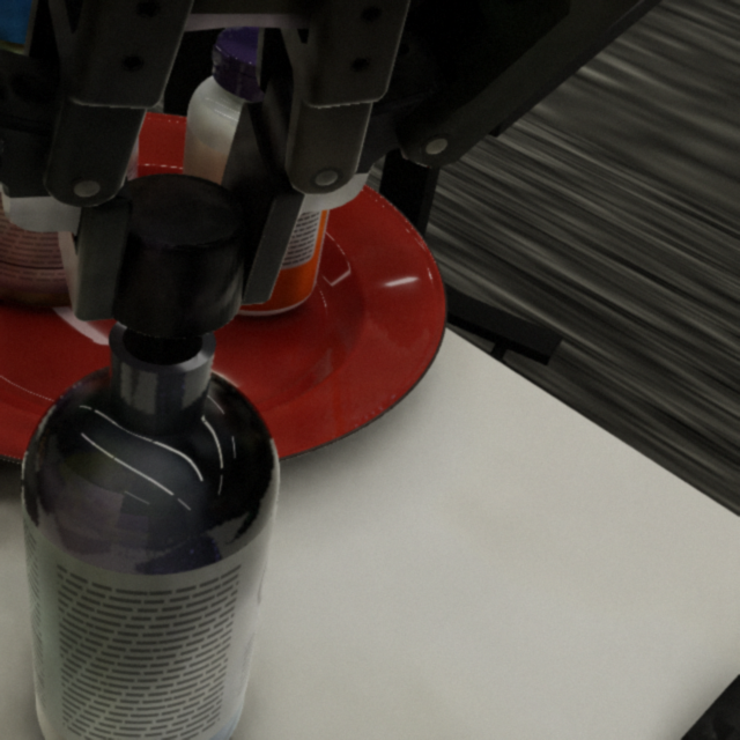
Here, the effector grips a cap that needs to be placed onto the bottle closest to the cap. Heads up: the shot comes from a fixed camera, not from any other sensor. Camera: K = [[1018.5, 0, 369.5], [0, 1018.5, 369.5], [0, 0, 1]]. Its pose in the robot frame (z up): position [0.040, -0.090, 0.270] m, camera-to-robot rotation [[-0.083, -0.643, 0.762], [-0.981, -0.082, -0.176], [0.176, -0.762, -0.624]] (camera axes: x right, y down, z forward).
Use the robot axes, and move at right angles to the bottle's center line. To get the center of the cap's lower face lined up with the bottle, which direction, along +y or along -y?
+y
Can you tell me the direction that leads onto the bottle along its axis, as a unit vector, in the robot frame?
[0.00, 0.00, -1.00]
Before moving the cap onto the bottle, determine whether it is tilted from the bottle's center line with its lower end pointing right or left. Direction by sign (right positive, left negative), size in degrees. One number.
1
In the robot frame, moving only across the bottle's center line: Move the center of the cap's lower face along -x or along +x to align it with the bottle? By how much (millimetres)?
+x, 6.1 mm
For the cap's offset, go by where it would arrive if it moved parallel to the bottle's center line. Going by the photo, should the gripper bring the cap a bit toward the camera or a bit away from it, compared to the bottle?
A bit away from the camera, 6.1 mm.
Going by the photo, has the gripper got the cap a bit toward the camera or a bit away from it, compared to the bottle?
A bit toward the camera, 6.1 mm.
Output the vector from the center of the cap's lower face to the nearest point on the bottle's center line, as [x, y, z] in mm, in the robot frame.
[6.1, 1.5, 0.0]
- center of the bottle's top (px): [162, 339]
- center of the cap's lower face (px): [172, 296]
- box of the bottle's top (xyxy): [108, 307, 216, 373]
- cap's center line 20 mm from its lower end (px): [176, 210]
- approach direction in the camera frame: [-0.18, 0.76, 0.62]
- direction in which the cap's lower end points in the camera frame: [-0.16, 0.75, 0.64]
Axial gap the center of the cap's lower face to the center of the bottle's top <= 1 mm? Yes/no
no
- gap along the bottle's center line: 15.9 mm
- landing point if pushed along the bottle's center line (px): [167, 358]
